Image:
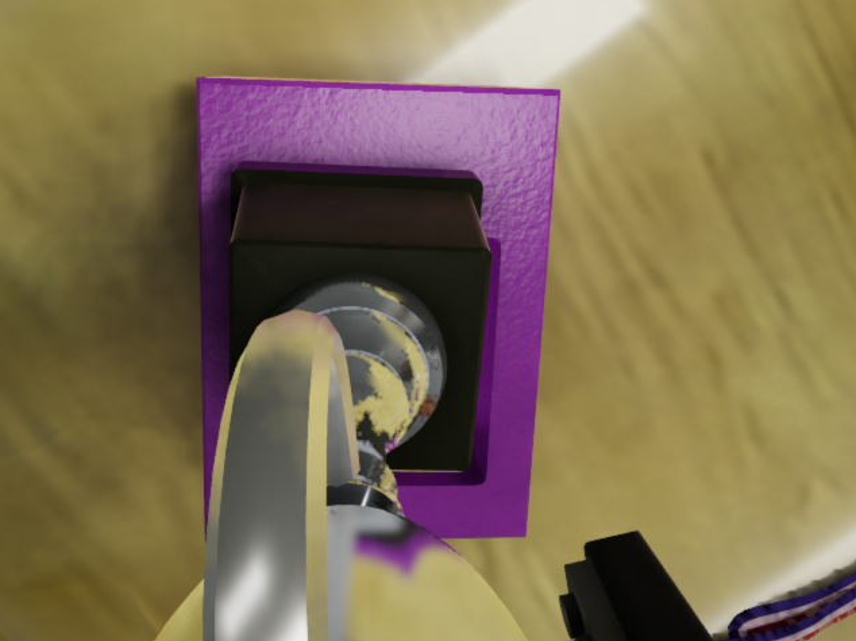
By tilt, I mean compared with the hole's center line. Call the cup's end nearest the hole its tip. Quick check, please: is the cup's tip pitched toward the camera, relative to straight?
Yes
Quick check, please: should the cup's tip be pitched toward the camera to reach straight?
No
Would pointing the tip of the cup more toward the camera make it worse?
Yes
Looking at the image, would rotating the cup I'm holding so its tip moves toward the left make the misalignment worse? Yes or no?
No
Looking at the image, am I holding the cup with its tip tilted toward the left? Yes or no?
No
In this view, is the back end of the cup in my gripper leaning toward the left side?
Yes
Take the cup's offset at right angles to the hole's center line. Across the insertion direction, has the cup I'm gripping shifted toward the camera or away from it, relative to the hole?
It has shifted toward the camera.
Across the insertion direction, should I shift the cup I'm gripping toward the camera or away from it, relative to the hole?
I should shift it away from the camera.
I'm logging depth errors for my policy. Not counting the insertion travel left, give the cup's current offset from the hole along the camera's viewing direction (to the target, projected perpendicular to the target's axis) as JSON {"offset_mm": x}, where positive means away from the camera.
{"offset_mm": -19.0}
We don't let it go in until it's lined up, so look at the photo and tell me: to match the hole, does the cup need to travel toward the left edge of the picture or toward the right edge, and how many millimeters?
Toward the right edge, 1.7 mm
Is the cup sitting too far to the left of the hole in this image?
Yes
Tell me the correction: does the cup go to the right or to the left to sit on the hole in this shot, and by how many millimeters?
To the right, 1.7 millimeters
